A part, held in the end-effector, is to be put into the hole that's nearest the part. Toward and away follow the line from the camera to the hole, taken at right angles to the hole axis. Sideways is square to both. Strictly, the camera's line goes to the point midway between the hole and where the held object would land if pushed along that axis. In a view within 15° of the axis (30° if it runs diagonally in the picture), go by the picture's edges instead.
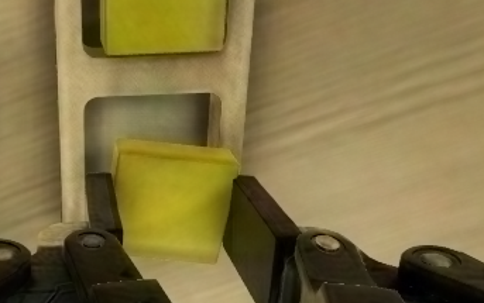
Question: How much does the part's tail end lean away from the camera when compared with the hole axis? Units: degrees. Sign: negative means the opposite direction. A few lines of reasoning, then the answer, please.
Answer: If it were straight, the part would be seen about 30° from end-on
It's seen about 30° from end-on
Its tail end leans 30 - 30 = 0°
Answer: 0
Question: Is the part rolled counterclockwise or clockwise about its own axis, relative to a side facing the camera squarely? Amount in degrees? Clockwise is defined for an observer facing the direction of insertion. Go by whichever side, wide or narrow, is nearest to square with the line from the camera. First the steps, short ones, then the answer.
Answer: Across its leading end, its midline runs from (107,186) to (219,198)
Square to the camera, that would run from (109,208) to (218,175)
So it's rolled about 26° clockwise
Answer: clockwise, 26°
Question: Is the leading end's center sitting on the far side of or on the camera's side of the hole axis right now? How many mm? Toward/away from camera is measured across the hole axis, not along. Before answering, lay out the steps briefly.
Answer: Leading end at (163,192), hole at (151,157)
Gap along the axis ≈ 7.0 mm
Pushed straight in, it lands at (158,181)
Its miss has a component of 25.1 px away from the camera
Scale that way ≈ 3.0 px/mm
Offset = 25.1 / 3.0 = 8.4 mm
Answer: far side, 8.4 mm
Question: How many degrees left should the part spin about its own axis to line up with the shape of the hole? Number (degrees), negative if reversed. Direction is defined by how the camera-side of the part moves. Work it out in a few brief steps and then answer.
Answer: Across its leading end, its midline runs from (107,186) to (219,198)
Matched to the hole, that would run from (107,193) to (220,191)
So it's rolled about 8° right
Answer: 8
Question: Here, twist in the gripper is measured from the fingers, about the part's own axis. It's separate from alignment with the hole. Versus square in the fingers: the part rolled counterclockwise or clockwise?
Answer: clockwise
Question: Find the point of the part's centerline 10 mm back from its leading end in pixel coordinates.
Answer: (169,210)
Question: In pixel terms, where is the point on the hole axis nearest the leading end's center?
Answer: (155,167)
